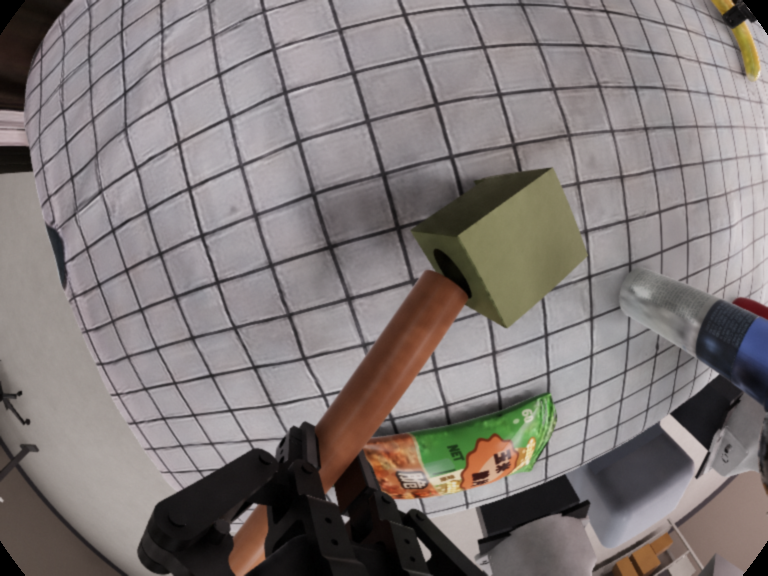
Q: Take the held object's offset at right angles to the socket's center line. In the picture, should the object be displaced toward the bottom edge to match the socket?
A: No
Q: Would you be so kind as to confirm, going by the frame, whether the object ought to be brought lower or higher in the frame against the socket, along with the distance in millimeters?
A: Higher, 2.3 mm
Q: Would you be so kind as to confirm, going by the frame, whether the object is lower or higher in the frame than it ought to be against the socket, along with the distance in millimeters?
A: Lower, 2.3 mm
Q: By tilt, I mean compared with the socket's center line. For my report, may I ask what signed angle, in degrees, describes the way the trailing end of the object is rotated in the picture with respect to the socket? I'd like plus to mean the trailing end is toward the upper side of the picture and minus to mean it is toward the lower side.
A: -19°
